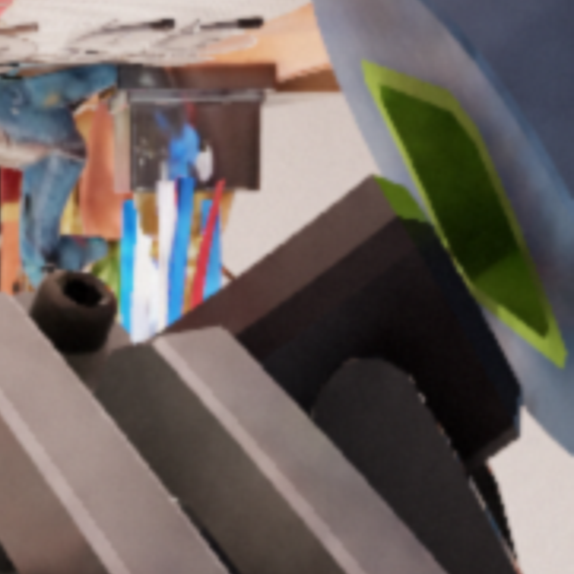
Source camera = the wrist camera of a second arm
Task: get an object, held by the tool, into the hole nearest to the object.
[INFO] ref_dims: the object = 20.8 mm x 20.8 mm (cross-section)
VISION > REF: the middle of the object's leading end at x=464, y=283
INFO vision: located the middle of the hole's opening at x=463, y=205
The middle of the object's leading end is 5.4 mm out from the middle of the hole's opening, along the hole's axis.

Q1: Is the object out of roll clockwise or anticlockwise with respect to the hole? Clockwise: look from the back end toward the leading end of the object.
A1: Anticlockwise

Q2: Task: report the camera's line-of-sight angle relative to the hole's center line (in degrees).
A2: 75.7°

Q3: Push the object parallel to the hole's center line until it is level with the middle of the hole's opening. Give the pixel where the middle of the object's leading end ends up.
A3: x=514, y=245

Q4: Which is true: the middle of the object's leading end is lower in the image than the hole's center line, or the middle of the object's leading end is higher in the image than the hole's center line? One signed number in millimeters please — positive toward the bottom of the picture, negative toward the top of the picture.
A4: 5.4

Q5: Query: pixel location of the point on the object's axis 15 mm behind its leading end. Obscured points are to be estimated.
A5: x=317, y=390

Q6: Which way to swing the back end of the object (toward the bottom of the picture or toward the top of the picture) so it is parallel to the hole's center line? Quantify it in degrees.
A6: Up, 1.4°

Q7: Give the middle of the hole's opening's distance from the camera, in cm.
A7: 12.0 cm

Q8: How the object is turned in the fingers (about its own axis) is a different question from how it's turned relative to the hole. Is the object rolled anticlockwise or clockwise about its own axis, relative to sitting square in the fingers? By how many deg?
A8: Anticlockwise, 8.2°

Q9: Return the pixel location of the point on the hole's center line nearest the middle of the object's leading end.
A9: x=416, y=240

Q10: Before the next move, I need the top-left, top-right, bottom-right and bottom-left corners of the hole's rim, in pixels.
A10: x=370, y=79, x=462, y=116, x=557, y=349, x=461, y=275

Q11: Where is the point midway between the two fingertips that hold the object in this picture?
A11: x=319, y=287

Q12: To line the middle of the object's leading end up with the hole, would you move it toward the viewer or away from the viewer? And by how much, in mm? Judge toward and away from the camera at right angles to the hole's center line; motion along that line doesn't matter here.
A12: Away, 8.8 mm

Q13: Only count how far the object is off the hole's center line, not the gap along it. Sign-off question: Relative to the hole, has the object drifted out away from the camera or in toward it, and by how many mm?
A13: In toward the camera, 8.8 mm

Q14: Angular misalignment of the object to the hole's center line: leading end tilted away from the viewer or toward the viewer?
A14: Toward

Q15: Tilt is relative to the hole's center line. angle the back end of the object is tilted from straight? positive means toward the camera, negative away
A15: -11.9°
